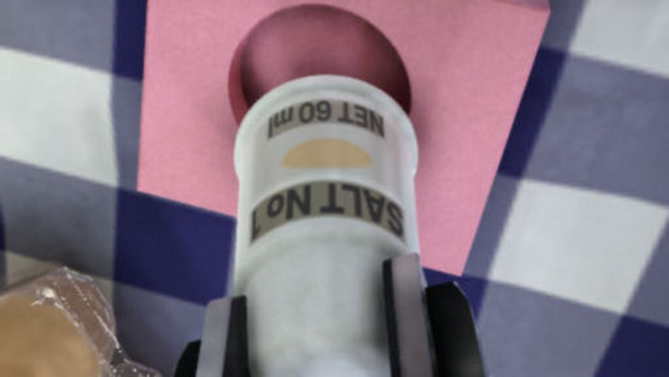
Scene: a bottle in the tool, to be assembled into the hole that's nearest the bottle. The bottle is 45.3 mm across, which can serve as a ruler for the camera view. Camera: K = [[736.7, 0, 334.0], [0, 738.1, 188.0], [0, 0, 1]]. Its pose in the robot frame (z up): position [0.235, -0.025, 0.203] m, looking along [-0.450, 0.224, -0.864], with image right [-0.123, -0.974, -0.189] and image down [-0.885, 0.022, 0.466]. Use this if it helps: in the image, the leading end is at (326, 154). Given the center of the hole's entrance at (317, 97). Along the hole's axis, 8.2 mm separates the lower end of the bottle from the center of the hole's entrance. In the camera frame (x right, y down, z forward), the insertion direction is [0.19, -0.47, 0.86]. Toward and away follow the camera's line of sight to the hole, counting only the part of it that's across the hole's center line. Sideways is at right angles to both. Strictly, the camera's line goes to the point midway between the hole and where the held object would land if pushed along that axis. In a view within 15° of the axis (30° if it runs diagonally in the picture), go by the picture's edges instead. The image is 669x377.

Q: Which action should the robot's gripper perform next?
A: Swing the bottle's rear end 14° to the left and 3° nearer to the camera, pivoting on its leading end. Shift the bottle 8 mm to the left and 9 mm nearer to the camera. Then slide it straight in.
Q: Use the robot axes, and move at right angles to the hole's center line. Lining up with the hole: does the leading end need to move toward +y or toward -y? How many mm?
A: 2 mm +y
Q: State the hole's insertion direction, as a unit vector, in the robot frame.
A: [0.00, 0.00, -1.00]
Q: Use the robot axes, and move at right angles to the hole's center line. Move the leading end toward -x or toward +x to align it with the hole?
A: +x
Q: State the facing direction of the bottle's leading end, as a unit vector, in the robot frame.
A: [0.18, 0.18, -0.97]
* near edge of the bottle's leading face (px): (366, 81)
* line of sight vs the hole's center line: 24°
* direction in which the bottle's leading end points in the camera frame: [-0.02, -0.60, 0.80]
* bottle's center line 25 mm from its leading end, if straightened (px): (303, 202)
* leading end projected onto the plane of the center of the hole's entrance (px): (332, 140)
